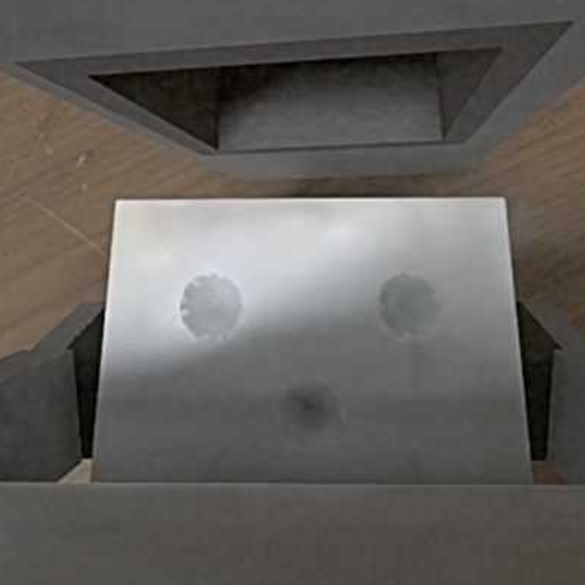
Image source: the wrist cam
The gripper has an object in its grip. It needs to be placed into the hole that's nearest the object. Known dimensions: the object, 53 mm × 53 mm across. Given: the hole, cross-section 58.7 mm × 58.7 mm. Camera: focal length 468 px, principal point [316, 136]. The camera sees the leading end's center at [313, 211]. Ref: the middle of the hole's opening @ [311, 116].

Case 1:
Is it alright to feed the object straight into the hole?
No. Roll the object 6° counterclockwise, as seen from its back end. Then push it straight in.
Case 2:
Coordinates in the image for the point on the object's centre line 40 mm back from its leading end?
[314, 447]
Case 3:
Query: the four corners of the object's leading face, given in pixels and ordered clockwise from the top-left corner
[114, 198], [506, 196], [423, 218], [207, 219]
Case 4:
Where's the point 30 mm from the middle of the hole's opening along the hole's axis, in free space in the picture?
[315, 273]
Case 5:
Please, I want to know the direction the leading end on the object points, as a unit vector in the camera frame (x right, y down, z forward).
[0.00, -0.97, 0.23]
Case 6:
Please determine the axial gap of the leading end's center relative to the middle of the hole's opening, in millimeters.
19 mm
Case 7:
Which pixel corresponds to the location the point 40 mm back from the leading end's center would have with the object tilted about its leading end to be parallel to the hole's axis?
[318, 447]
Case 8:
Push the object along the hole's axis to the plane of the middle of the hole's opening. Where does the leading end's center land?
[311, 116]
